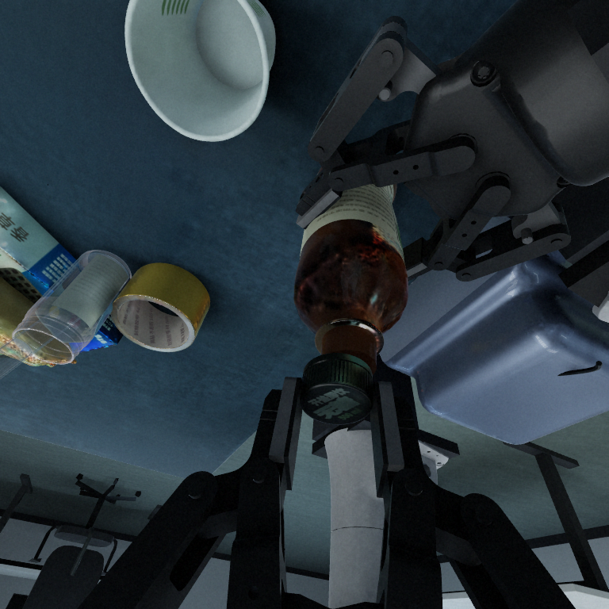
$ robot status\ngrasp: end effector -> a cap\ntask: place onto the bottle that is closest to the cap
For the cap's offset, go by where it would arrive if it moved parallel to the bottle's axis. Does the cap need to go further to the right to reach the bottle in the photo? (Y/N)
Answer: Y
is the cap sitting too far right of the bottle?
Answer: no
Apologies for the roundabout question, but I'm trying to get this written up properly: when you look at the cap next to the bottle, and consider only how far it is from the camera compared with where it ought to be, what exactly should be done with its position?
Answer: Move it closer to the camera
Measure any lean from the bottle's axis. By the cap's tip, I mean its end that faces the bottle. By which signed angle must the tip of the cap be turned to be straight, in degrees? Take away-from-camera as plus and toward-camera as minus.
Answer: -4°
